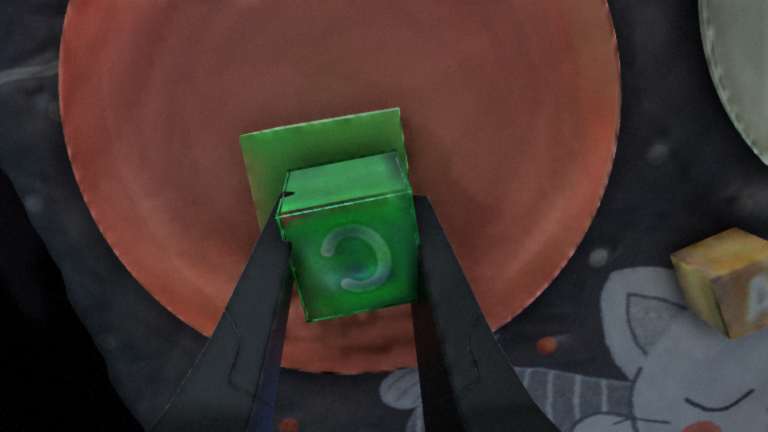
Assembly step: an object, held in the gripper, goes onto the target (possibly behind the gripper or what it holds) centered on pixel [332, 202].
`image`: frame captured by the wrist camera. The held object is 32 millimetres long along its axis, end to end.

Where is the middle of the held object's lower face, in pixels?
[352, 207]
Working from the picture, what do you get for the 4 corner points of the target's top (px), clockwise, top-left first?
[236, 135], [399, 108], [422, 264], [272, 286]
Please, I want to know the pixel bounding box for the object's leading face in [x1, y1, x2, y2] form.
[286, 147, 411, 262]
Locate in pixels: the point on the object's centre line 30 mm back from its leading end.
[356, 256]
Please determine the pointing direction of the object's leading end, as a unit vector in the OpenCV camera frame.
[-0.09, -0.42, 0.90]
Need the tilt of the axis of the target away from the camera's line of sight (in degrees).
15°
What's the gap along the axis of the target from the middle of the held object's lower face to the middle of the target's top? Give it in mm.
5.6 mm
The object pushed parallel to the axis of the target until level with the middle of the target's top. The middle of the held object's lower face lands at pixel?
[353, 202]
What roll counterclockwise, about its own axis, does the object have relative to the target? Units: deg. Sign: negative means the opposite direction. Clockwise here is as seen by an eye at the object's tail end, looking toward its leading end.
1
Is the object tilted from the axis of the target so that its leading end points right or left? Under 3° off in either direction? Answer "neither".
Left
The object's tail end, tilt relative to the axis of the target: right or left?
Right
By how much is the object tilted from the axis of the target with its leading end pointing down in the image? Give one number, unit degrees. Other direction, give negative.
-10
